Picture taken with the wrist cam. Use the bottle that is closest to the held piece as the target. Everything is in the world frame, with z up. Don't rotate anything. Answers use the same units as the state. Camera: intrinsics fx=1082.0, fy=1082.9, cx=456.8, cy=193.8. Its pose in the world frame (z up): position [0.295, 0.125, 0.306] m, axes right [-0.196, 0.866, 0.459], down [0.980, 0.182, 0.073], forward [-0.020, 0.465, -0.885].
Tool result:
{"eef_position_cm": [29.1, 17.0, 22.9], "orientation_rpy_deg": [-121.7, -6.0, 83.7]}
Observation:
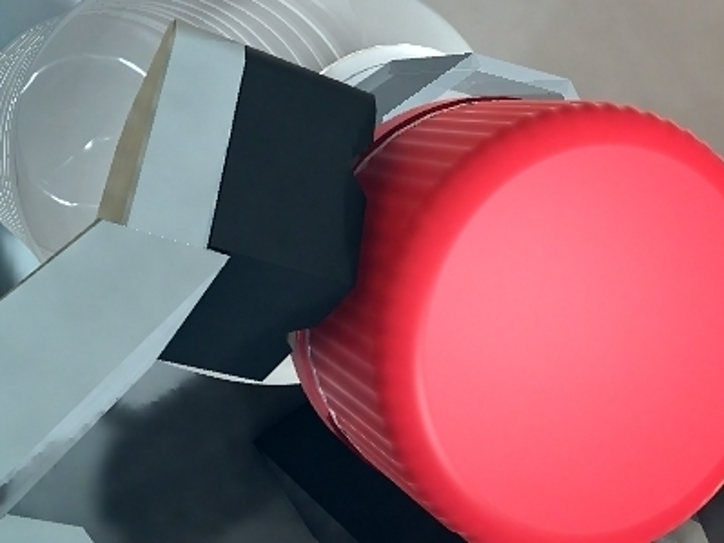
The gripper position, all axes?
[29.1, 17.0, 22.9]
